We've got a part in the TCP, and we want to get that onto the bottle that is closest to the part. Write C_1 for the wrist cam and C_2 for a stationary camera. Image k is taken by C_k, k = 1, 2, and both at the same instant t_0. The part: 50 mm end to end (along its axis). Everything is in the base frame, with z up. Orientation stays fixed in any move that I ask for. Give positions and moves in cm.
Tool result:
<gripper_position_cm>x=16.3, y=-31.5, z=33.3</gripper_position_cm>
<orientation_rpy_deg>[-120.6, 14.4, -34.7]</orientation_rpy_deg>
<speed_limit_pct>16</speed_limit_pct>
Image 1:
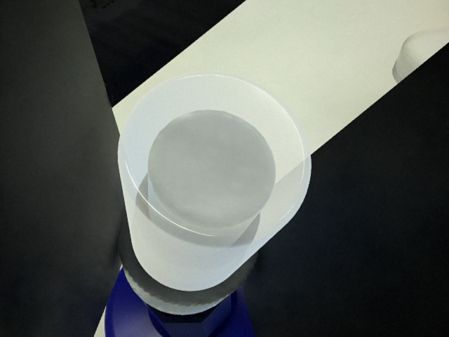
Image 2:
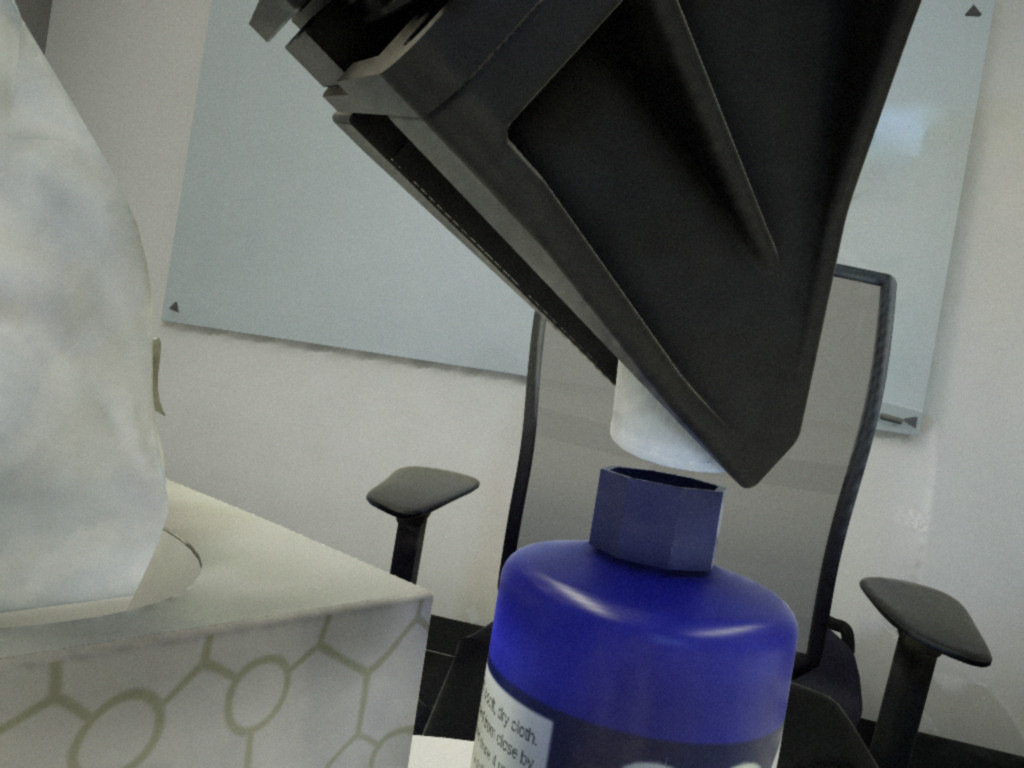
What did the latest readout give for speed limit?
16%
